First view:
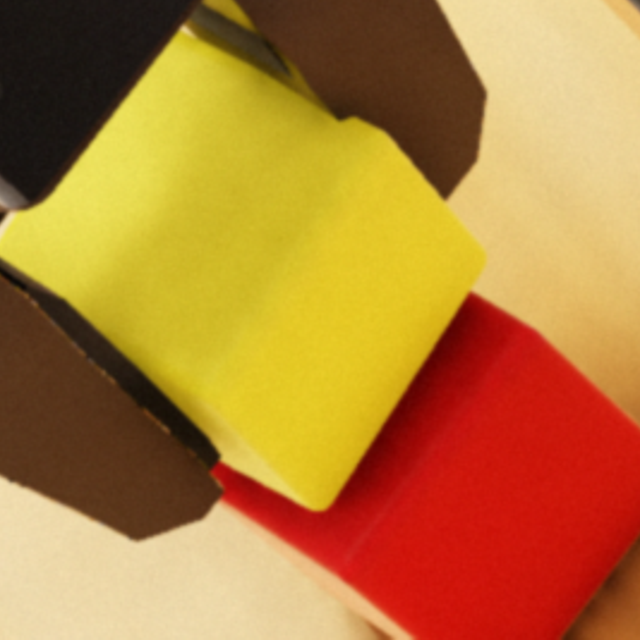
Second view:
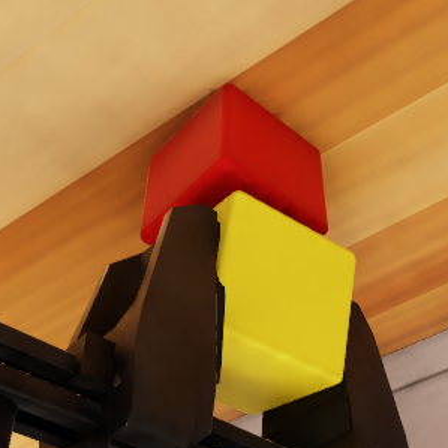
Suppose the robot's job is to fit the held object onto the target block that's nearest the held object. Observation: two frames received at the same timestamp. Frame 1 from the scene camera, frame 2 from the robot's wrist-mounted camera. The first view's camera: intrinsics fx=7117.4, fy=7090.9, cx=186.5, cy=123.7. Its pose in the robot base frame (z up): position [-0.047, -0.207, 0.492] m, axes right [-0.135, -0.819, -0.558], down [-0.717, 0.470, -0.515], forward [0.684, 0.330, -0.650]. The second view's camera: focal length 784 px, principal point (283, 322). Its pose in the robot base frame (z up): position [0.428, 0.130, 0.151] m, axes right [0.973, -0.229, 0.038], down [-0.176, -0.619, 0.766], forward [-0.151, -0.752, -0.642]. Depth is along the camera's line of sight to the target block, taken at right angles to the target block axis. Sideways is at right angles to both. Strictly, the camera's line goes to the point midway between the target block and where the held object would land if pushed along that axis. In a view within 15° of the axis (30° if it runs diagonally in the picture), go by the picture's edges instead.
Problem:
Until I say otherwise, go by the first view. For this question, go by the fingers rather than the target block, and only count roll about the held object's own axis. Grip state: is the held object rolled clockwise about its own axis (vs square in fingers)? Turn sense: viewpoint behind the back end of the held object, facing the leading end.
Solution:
No

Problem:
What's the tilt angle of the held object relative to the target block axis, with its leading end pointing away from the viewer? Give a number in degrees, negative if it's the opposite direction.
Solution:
15

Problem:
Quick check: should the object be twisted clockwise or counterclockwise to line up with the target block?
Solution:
clockwise

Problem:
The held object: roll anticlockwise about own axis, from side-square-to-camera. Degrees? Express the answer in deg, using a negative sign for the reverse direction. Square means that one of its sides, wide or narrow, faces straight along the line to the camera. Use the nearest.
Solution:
17

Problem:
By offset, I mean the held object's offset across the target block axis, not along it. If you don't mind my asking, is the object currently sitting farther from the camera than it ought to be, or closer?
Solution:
farther
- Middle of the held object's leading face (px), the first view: (293, 327)
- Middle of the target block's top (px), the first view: (347, 394)
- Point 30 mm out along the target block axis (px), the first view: (171, 235)
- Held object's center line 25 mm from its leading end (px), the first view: (195, 220)
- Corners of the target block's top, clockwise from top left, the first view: (352, 217), (534, 326), (342, 577), (165, 459)
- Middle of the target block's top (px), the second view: (234, 237)
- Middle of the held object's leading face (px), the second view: (257, 249)
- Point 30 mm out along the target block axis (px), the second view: (234, 348)
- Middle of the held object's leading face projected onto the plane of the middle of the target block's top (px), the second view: (257, 228)
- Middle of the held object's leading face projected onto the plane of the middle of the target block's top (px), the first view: (328, 358)
